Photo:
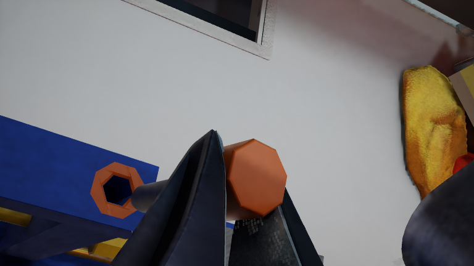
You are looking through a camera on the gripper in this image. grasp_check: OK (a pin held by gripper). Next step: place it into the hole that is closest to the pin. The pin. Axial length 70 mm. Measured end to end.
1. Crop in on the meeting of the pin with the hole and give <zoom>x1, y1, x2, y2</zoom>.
<zoom>50, 146, 170, 266</zoom>
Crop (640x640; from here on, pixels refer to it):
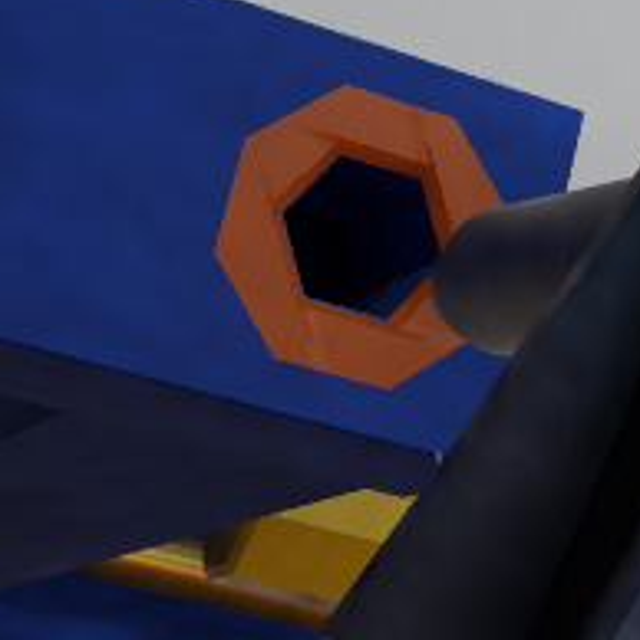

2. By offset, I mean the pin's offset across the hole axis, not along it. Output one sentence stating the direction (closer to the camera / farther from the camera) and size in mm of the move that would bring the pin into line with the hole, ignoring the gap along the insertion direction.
Move it 4.7 mm farther from the camera.

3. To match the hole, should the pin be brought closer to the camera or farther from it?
Farther

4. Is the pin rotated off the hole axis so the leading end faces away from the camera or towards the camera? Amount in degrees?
Towards, 5 degrees

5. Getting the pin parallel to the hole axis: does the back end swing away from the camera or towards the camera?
Towards

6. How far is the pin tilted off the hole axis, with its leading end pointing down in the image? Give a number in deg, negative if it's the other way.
-6

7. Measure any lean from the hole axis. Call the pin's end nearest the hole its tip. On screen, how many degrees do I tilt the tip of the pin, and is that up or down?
6°, down
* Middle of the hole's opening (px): [367, 235]
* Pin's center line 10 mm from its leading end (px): [542, 274]
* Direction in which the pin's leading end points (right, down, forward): [-0.61, 0.18, 0.77]
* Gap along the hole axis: 26.1 mm
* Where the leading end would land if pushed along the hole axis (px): [348, 338]
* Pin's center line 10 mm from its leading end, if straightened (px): [525, 265]
